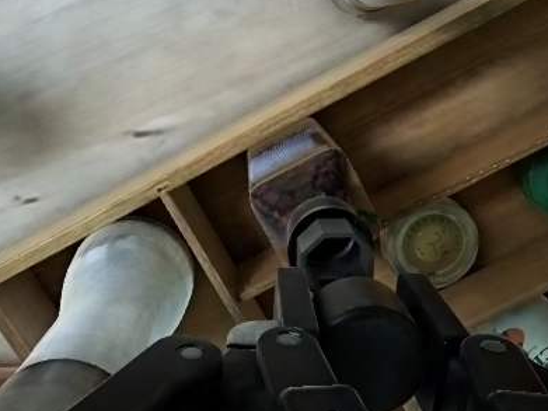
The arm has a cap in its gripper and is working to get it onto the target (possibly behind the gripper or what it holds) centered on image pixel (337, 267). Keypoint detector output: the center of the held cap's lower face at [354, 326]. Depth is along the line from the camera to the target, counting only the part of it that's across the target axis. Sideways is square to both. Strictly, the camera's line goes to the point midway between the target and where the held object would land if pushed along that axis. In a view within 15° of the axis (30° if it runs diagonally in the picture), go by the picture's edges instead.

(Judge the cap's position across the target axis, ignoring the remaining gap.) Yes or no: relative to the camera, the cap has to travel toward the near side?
Yes
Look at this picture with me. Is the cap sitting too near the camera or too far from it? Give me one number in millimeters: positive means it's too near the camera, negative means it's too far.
-6.7 mm
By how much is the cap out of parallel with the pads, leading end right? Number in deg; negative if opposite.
0
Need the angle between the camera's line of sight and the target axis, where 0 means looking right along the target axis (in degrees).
23 deg
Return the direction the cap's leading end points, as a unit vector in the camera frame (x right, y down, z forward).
[-0.04, -0.22, 0.97]
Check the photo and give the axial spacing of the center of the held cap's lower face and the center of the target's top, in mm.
22.7 mm
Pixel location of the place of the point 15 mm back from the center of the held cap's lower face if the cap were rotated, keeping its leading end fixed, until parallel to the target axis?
[365, 357]
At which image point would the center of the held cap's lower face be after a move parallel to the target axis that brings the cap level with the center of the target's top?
[340, 290]
